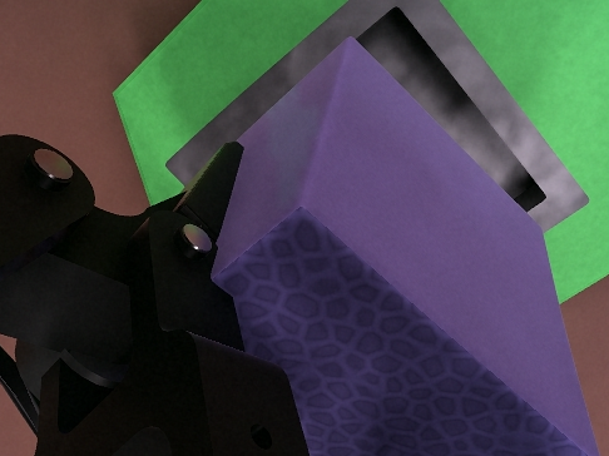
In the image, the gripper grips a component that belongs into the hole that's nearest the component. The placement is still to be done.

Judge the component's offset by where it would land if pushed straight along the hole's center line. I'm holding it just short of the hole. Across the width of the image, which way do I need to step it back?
To the right.

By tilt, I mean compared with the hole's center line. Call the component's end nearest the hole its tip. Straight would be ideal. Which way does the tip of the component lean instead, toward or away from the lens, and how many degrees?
Toward the lens, 11°

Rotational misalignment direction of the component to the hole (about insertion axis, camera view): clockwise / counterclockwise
counterclockwise

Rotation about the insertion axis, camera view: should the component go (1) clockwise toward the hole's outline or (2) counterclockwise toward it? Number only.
1

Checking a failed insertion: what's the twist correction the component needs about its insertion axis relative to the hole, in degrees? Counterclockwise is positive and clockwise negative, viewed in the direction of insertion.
-4°

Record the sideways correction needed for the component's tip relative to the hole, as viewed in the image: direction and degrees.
Left, 4°

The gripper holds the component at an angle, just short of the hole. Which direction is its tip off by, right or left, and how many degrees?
Right, 4 degrees

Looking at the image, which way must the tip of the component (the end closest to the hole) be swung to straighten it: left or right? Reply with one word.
left
